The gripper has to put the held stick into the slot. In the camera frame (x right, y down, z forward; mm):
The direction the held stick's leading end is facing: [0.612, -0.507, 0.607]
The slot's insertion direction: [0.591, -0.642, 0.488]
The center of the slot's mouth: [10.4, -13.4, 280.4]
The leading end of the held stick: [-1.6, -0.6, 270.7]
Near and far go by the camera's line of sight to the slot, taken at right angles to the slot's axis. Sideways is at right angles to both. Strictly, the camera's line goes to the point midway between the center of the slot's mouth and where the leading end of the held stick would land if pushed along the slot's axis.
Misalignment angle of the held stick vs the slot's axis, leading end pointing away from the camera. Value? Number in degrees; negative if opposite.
8.3
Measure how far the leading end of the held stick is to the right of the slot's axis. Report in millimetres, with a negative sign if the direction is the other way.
0
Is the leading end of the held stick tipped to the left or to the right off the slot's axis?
right
